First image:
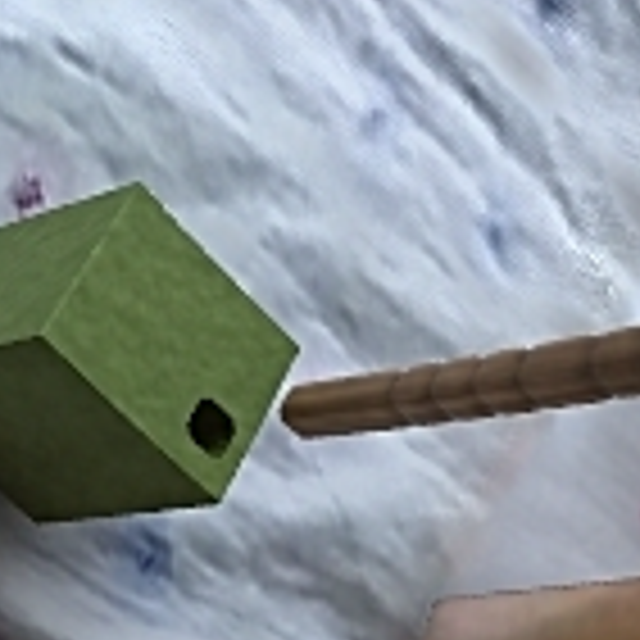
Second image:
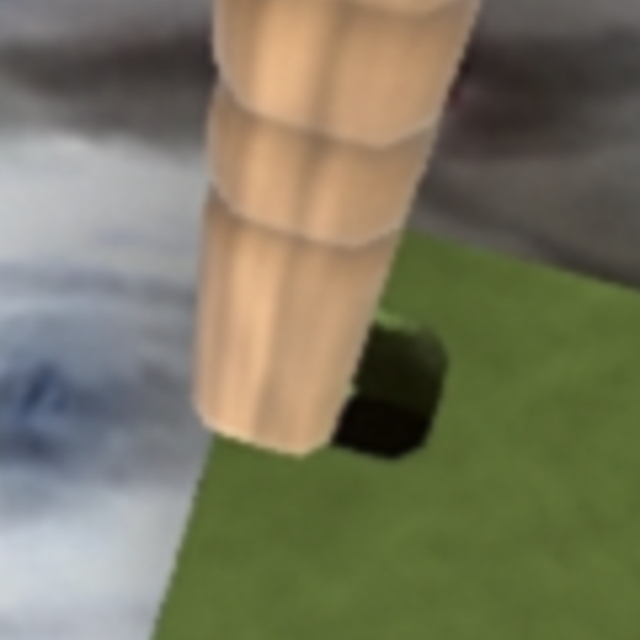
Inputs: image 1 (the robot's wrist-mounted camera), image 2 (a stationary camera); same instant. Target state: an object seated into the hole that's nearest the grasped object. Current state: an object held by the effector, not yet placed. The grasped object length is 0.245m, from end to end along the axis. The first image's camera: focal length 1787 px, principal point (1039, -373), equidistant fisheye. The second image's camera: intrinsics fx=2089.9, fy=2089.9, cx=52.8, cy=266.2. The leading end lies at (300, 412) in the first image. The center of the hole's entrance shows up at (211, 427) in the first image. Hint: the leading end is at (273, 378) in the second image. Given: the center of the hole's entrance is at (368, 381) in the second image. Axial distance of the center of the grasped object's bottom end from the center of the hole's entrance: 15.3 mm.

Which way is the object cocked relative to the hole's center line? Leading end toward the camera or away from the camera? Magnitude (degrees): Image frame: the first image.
Away, 9 degrees

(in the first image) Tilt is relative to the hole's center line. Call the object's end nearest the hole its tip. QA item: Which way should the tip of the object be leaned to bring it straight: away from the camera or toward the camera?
The tip should be leaned 9° toward the camera.

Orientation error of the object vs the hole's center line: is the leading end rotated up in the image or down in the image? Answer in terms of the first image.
Up

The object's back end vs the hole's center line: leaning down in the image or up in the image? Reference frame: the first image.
Down

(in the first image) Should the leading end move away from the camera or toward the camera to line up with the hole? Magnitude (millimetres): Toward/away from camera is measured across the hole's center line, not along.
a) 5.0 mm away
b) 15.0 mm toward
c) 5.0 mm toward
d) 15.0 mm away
c

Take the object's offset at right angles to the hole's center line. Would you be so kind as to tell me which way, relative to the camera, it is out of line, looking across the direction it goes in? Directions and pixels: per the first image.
Away from the camera
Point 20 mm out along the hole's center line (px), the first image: (296, 412)
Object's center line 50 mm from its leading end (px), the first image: (513, 381)
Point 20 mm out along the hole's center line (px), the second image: (361, 303)
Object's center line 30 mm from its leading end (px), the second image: (323, 134)
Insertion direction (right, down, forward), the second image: [0.16, 0.23, 0.96]
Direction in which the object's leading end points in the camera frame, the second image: [0.04, 0.33, 0.94]
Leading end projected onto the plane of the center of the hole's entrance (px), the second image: (289, 427)
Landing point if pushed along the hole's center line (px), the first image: (236, 423)

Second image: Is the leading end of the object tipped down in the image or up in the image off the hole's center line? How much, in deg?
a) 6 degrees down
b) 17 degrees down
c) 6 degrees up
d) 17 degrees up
a

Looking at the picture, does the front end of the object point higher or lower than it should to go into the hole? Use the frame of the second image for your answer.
lower
